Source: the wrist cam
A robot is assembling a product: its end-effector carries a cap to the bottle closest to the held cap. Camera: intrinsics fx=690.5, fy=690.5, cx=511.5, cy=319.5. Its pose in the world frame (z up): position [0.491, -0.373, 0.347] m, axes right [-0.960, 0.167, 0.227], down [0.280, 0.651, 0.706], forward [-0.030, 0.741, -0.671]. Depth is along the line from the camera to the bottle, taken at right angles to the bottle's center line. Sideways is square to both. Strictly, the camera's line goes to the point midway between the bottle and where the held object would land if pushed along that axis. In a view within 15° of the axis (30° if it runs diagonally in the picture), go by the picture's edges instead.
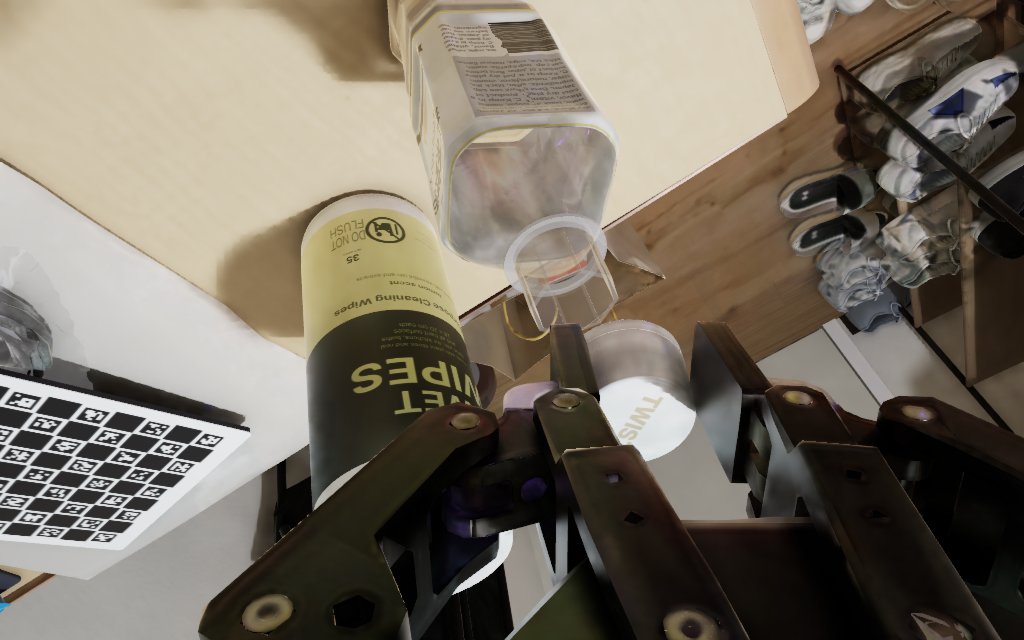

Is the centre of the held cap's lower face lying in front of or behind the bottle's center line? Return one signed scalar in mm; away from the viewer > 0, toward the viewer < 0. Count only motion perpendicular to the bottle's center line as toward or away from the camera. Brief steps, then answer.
Leading end at (621, 367), bottle at (575, 304)
Gap along the axis ≈ 23.1 mm
Pushed straight on, it lands at (595, 307)
Its miss has a component of 11.3 px away from the viewer
Scale that way ≈ 2.27 px/mm
Offset = 11.3 / 2.27 = 5.0 mm
Answer: 5.0
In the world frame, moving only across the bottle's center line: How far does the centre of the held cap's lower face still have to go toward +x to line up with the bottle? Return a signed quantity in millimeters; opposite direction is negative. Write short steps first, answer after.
Move to the right ≈ -5.0 mm, along [-0.98, -0.18, 0.00]
Move away from the viewer ≈ -5.0 mm, along [-0.18, 0.98, 0.00]
x: -5.0 × -0.98 + -5.0 × -0.18 = 5.8 mm
Answer: 5.8
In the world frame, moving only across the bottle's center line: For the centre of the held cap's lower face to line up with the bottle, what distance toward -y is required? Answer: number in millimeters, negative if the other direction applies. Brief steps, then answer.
Move to the right ≈ -5.0 mm, along [-0.98, -0.18, 0.00]
Move away from the viewer ≈ -5.0 mm, along [-0.18, 0.98, 0.00]
y: -5.0 × -0.18 + -5.0 × 0.98 = -4.0 mm
Answer: 4.0
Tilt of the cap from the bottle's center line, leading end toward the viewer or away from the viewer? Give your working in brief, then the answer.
If it were straight, the cap would be seen about 55° from end-on
It's seen about 40° from end-on
Its back end leans 55 - 40 = 15° toward the viewer, so its leading end points away from the viewer
Answer: Away
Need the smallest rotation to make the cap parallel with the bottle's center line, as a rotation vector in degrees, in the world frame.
[-13, -9, 0]
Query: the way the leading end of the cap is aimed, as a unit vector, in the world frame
[-0.15, 0.23, -0.96]
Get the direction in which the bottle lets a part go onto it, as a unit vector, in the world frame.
[0.00, 0.00, -1.00]
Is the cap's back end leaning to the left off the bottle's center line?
Yes
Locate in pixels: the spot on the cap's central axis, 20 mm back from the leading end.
(635, 418)
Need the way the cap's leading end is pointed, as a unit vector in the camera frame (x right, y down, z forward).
[-0.04, -0.57, 0.82]
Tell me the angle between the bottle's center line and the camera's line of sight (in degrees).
48°
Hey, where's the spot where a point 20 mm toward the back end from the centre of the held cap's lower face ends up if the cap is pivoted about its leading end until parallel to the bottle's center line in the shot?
(648, 427)
